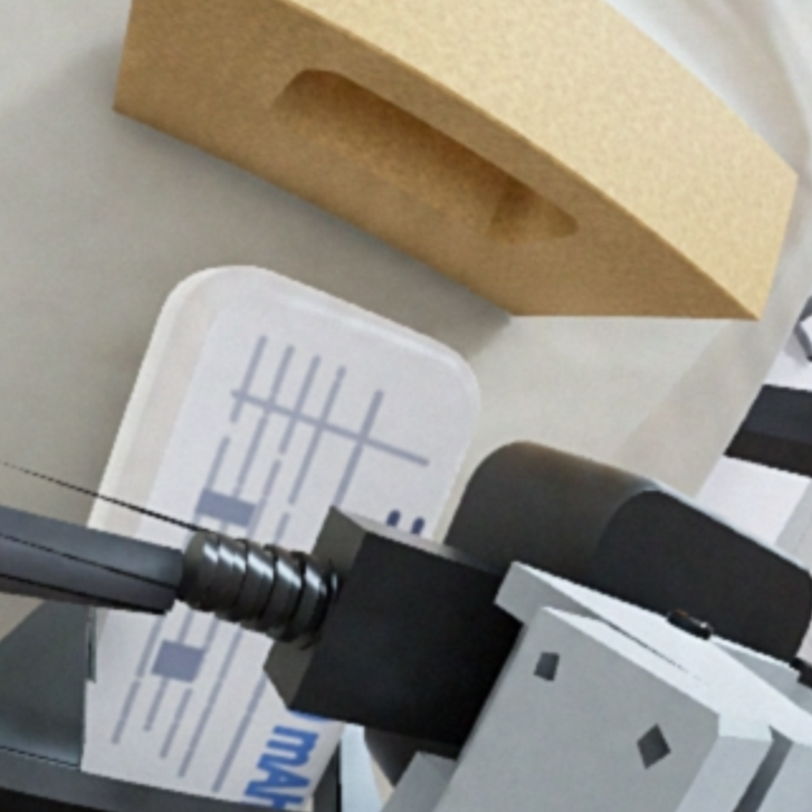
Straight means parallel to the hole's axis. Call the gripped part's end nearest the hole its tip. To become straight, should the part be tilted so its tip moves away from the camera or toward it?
It should be tilted so its tip moves away from the camera.

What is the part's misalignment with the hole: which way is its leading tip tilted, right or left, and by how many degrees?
Left, 3 degrees

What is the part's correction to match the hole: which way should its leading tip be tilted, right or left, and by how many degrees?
Right, 3 degrees

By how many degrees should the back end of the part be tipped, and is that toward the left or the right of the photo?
3°, toward the left.

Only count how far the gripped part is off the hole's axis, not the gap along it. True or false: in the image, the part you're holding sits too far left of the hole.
True

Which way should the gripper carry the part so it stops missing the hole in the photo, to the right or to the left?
It should carry it to the right.

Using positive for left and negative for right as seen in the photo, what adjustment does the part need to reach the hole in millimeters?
-4.5 mm
